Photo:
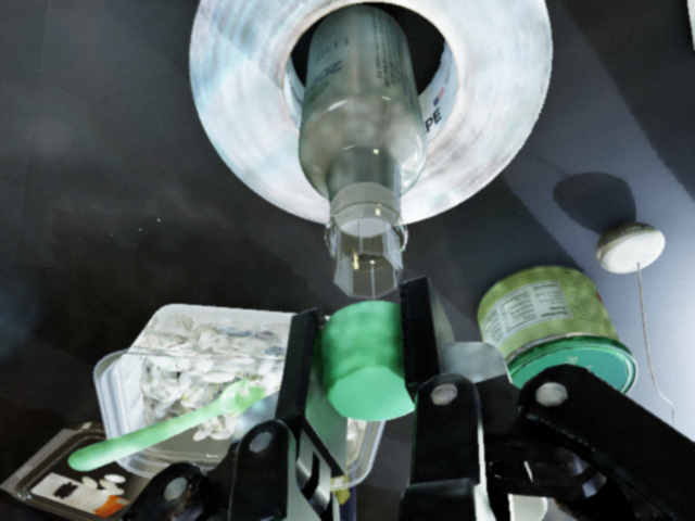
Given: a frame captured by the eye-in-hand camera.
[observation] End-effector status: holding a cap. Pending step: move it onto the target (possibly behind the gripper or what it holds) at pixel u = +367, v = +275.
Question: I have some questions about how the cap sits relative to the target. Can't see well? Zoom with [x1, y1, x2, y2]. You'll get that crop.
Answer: [240, 170, 520, 450]
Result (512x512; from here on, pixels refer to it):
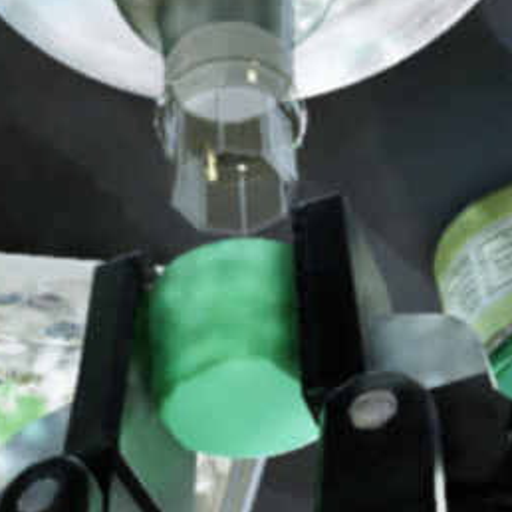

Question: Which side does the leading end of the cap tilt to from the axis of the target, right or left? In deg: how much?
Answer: Left, 3°

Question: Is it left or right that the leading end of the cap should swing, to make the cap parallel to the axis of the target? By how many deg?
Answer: Right, 3°

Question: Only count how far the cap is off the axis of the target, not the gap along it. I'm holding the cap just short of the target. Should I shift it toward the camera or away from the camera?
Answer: I should shift it away from the camera.

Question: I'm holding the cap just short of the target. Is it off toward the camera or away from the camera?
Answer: It's off toward the camera.

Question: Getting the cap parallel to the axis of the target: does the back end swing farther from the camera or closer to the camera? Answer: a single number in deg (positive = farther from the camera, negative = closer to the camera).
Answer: -3

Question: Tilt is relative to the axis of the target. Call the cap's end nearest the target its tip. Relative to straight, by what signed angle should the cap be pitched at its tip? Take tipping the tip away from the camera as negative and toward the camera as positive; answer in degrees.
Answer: -3°

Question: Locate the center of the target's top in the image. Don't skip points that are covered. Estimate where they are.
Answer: x=233, y=193

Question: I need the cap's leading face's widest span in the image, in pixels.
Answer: 180 px

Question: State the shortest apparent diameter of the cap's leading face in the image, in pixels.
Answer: 112 px

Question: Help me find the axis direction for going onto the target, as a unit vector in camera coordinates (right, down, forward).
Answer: [0.00, -0.67, 0.74]

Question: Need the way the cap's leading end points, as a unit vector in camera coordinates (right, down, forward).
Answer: [-0.05, -0.70, 0.71]

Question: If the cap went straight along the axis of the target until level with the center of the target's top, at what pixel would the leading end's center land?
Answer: x=234, y=176

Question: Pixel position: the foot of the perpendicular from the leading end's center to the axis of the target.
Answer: x=238, y=313
